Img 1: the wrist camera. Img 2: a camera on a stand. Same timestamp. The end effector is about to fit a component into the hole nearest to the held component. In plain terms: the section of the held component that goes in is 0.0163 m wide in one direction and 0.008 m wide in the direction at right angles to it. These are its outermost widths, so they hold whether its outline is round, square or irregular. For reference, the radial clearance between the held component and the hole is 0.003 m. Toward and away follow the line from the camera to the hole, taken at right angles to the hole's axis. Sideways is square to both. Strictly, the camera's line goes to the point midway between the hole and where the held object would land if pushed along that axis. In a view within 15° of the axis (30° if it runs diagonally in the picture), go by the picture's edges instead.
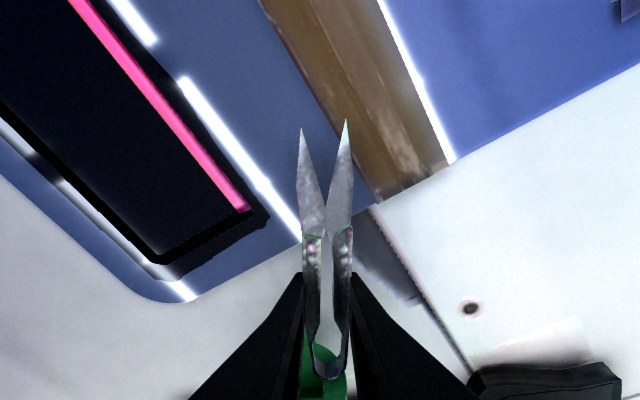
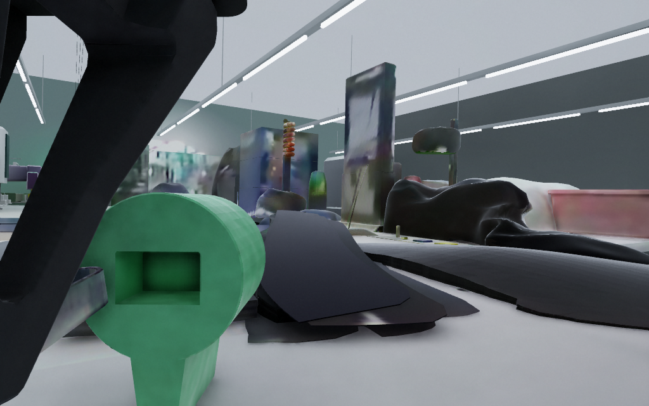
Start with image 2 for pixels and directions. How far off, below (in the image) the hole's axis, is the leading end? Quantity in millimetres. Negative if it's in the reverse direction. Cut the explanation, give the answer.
-5.3
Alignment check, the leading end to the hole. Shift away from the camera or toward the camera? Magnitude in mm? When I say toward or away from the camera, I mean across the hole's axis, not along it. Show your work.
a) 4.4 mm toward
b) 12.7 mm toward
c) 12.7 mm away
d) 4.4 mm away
Image 2: leading end at x=87, y=282, hole at x=157, y=278
Image 1: leading end at x=328, y=372, hole at x=299, y=382
Let g be the gap along the axis, d the offset away from image 2's camera, and s the offset downward in image 2
s ≈ -5.3 mm
In image 2 it looks 14.4 mm out along the axis: 0.43 g + 0.9 d + 0.05 s = 14.4
In image 1 it looks 13.6 mm across the axis (right is positive): 0.97 d - 0.25 s = 13.6
Solving: g = 7.6 mm, d = 12.7 mm
Final answer: b
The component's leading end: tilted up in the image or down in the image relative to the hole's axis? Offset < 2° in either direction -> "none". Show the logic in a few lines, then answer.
Leading end at x=87, y=282
10 mm back along its center line: x=60, y=295
If it were straight, that would be at x=59, y=292
The difference has a component of 3.4 px down in the image
At about 4.61 px/mm, that's 3.4 / 4.61 = 0.7 mm
Its back end leans asin(0.7 / 10) = 4° that way, so its leading end points up in the image
Final answer: up
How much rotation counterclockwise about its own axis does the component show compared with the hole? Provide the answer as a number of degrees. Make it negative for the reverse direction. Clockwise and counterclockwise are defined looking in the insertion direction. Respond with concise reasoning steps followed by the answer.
Across its leading end, its midline runs from x=85, y=266 to x=90, y=298
Matched to the hole, that would run from x=87, y=266 to x=88, y=299
So it's rolled about 6° counterclockwise
Final answer: 6
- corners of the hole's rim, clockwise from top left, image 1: x=278, y=367, x=322, y=367, x=323, y=398, x=273, y=398
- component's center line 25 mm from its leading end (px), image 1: x=328, y=329
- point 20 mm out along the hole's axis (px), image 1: x=297, y=352
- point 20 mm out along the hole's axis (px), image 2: x=116, y=296
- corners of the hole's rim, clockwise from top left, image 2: x=115, y=251, x=200, y=251, x=199, y=305, x=115, y=304
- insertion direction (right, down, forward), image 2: [0.00, -0.01, 1.00]
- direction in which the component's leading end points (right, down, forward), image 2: [-0.01, -0.08, 1.00]
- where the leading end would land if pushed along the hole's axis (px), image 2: x=105, y=276
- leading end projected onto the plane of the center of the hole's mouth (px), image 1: x=328, y=382
